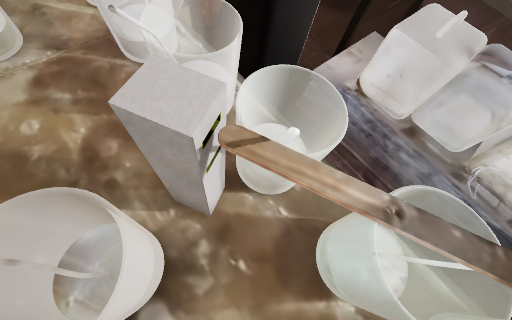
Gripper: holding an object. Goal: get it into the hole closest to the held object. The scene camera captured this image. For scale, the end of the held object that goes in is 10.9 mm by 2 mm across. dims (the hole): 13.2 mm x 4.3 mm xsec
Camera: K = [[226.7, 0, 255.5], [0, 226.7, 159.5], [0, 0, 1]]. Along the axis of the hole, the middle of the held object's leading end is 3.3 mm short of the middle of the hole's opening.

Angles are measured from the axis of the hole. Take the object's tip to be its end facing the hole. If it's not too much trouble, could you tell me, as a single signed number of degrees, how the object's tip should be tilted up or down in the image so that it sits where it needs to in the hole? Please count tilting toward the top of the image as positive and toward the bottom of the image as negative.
-3°
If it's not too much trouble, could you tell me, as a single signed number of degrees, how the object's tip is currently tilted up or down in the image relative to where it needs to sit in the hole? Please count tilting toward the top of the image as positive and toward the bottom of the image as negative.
+3°
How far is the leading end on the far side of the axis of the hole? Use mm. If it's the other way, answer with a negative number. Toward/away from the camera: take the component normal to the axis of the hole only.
-2.3
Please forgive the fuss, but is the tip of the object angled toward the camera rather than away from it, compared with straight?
No
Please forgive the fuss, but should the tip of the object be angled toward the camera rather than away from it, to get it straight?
Yes
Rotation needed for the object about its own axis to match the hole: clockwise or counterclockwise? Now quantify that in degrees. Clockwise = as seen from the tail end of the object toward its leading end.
Counterclockwise, 8°
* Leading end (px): (220, 131)
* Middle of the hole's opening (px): (211, 130)
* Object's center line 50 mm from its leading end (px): (362, 198)
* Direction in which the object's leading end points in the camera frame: [-0.89, -0.43, 0.14]
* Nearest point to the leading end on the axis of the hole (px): (220, 134)
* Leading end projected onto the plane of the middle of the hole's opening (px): (211, 127)
